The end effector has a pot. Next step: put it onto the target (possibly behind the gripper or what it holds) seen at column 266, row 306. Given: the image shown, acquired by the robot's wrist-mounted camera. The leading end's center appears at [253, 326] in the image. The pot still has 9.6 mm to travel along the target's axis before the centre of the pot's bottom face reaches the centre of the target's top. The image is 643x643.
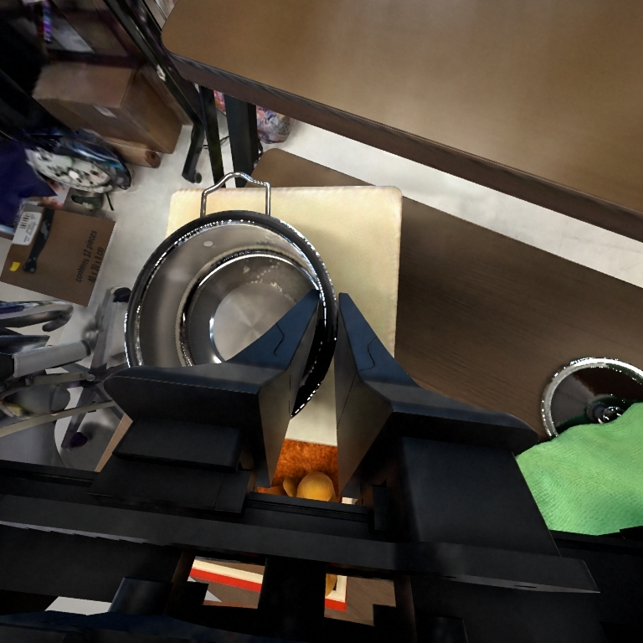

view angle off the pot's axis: 27°
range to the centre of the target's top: 14.7 cm
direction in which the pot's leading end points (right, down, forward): [0.19, 0.10, 0.98]
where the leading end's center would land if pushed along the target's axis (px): [260, 327]
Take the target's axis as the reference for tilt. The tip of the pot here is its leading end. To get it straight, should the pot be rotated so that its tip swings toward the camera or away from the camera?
Away from the camera
